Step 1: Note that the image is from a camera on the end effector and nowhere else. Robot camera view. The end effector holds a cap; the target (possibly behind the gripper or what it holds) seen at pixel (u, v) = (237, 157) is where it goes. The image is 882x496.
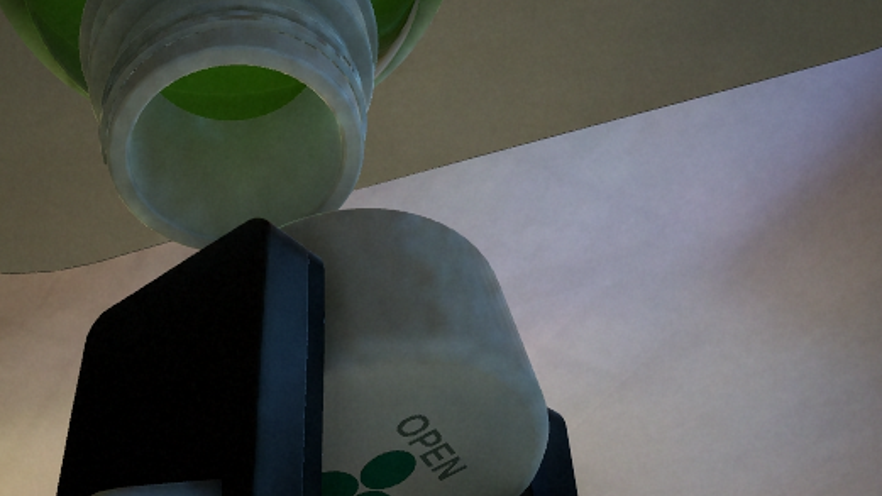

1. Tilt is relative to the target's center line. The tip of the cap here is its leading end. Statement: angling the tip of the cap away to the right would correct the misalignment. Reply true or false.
true

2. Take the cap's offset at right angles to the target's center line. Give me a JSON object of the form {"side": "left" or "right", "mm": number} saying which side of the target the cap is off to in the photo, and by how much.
{"side": "right", "mm": 8.3}

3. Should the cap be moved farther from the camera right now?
No
